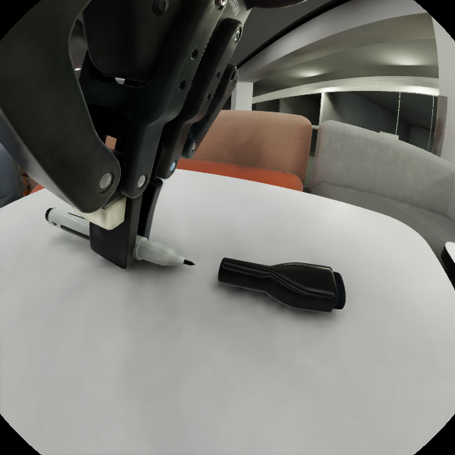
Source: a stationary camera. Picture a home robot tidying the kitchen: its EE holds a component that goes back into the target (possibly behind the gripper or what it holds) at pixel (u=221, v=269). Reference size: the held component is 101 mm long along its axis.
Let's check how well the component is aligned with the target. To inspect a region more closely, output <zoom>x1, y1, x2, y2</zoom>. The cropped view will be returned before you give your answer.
<zoom>150, 200, 260, 310</zoom>
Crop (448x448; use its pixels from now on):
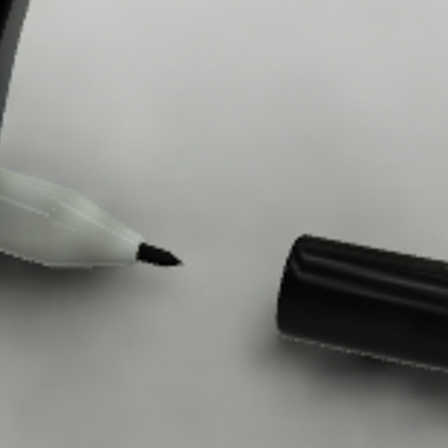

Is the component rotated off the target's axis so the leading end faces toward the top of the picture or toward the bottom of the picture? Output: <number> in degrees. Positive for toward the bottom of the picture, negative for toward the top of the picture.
2

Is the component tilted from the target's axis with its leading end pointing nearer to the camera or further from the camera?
Further

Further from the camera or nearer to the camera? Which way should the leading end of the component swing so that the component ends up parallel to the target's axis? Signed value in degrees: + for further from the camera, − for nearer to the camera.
-7

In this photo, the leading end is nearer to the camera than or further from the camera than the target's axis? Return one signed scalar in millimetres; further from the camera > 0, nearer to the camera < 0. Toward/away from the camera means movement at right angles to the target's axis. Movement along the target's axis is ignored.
3.4

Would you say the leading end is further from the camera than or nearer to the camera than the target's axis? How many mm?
Further, 3.4 mm

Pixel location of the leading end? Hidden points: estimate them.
[184, 264]

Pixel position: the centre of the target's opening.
[290, 284]

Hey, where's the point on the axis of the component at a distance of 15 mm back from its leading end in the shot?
[53, 225]

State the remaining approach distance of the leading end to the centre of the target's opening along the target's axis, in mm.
12.0 mm

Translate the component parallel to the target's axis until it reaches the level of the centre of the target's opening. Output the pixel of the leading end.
[296, 289]

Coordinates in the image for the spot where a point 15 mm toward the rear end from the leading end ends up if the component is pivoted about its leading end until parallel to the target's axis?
[59, 233]

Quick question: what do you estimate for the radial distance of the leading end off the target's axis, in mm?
3.4 mm
